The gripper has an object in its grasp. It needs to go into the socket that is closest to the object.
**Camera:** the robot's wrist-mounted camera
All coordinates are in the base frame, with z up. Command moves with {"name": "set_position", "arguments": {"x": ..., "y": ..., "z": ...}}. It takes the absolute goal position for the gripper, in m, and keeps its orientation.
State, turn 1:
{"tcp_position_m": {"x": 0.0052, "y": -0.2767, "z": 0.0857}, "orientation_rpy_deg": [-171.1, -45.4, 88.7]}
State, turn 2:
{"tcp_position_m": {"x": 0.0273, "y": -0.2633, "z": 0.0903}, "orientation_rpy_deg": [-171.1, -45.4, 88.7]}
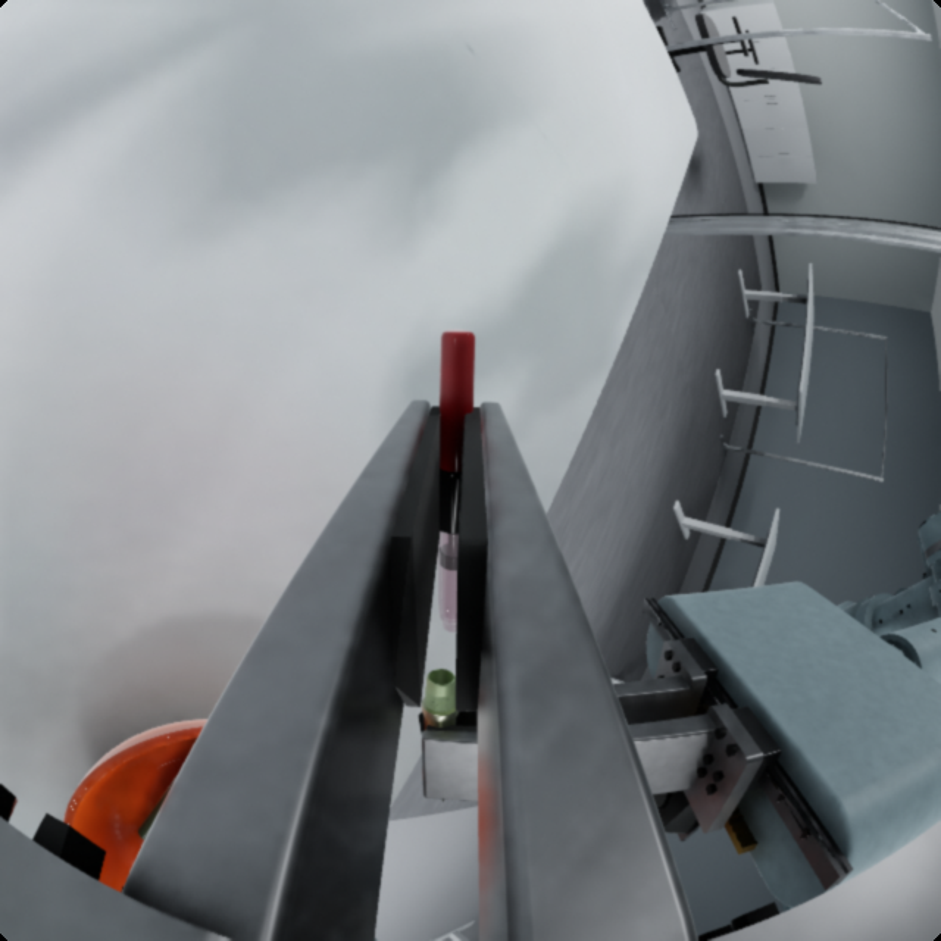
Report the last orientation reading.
[-171.1, -45.4, 88.7]

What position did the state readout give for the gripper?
{"x": 0.0273, "y": -0.2633, "z": 0.0903}

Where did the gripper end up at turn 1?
{"x": 0.0052, "y": -0.2767, "z": 0.0857}
